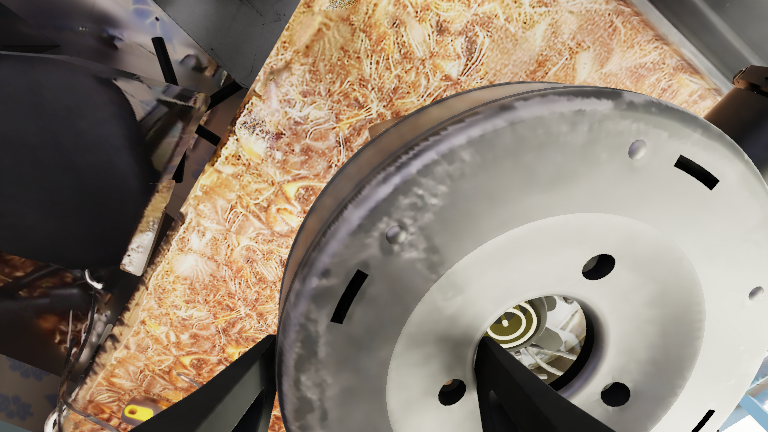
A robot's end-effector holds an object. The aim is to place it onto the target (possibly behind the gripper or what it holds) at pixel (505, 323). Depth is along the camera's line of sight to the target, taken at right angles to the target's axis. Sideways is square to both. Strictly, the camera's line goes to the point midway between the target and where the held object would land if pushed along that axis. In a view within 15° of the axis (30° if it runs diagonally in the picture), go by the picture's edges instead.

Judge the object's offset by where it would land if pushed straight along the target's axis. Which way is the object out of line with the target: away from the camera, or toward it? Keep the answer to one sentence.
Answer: It is out of line toward the camera.
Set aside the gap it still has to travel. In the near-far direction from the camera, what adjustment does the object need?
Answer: Move it farther from the camera.
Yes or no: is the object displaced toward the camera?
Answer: Yes
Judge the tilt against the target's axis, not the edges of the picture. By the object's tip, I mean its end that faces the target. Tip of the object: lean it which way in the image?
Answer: Right
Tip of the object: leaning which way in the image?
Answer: Left
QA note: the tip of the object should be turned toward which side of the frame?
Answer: Right
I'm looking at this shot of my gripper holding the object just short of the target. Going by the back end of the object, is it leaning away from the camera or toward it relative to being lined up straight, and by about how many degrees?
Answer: Toward the camera, 2°
